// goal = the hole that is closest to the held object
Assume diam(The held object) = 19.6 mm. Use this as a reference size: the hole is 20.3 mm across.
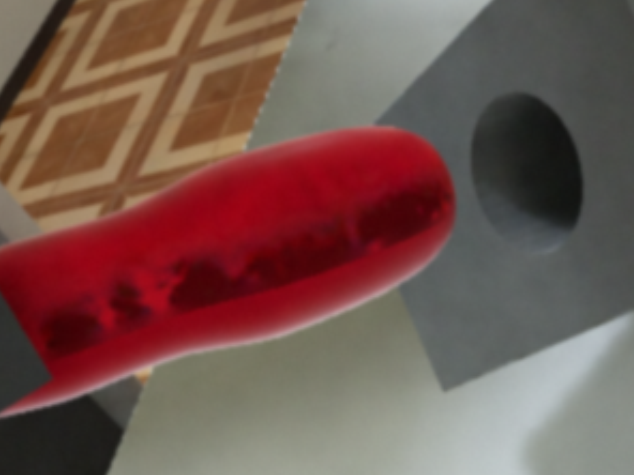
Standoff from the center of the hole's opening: 15.2 mm
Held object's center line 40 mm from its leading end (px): (120,294)
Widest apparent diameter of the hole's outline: 165 px
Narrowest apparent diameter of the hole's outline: 108 px
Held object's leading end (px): (432,187)
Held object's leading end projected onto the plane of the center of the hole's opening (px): (528,156)
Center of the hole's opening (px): (523,175)
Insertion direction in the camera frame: [0.83, -0.36, 0.43]
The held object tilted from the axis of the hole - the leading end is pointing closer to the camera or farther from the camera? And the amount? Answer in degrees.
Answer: Closer, 1°
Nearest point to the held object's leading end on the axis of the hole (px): (428,206)
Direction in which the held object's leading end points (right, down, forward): [0.83, -0.37, 0.41]
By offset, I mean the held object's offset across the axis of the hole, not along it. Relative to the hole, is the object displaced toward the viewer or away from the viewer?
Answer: Toward the viewer
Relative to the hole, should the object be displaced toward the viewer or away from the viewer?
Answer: Away from the viewer
